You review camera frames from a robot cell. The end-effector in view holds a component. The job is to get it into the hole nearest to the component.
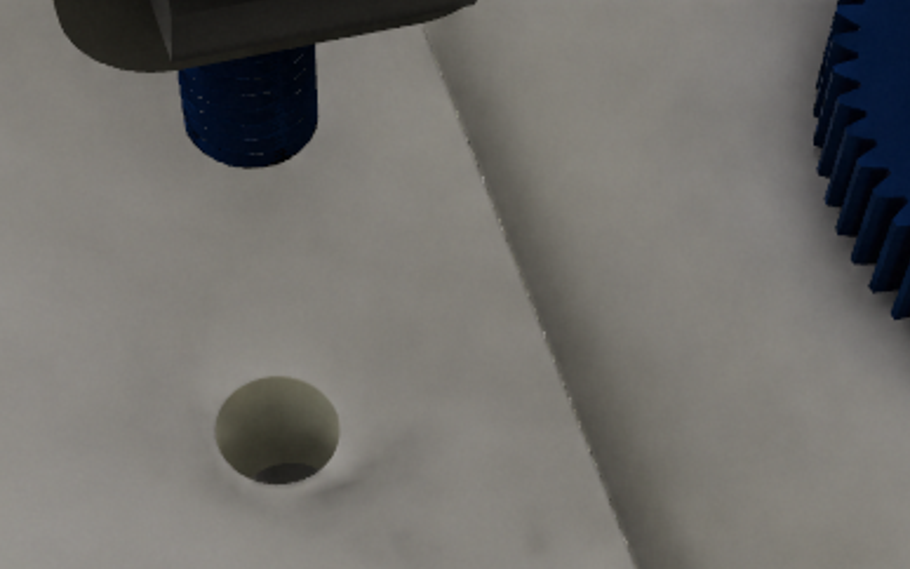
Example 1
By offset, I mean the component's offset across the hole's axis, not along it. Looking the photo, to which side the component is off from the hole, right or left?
Right

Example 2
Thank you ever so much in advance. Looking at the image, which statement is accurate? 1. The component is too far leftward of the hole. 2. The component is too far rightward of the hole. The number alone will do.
2

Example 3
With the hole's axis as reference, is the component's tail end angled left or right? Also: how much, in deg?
2° right

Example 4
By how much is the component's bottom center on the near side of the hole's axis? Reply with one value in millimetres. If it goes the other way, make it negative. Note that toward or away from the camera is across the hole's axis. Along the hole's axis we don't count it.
-3

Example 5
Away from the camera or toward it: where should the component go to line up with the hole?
Toward it

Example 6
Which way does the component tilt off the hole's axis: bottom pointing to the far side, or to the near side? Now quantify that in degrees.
1° to the near side

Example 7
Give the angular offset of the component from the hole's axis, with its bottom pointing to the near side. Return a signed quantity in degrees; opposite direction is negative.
+1
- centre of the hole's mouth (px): (278, 429)
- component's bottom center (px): (251, 116)
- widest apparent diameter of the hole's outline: 122 px
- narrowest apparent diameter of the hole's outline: 105 px
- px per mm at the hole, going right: 13.6
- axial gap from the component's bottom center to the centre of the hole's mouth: 32 mm
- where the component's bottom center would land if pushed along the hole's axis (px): (292, 393)
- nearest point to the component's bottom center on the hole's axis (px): (233, 159)
